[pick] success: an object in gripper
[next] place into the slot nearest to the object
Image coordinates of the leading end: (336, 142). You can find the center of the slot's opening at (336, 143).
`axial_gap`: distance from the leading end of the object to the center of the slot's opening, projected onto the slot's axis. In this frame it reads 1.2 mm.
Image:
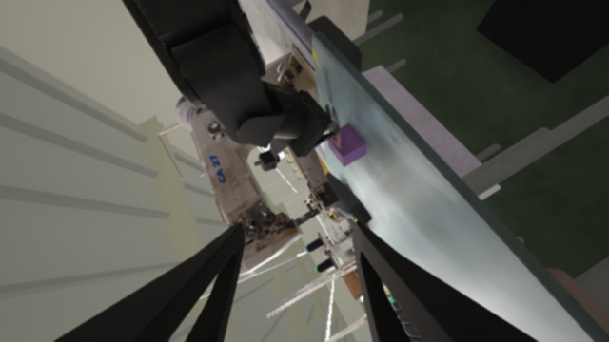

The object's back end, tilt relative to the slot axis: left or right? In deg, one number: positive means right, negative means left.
0
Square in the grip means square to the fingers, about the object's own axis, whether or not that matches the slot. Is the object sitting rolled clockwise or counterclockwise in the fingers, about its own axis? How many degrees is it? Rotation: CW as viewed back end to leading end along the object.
counterclockwise, 11°
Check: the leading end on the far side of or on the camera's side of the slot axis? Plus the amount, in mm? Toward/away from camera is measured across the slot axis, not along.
Can't tell exactly from this view: probably between 7 mm to the camera's side and 4 mm to the far side. A closer look or another angle would help.
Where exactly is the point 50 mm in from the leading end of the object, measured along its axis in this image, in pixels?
(333, 127)
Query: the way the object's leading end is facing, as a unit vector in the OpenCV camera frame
[0.25, 0.46, 0.85]
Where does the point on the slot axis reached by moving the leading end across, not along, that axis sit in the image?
(336, 143)
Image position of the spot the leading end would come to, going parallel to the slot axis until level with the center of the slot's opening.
(336, 143)
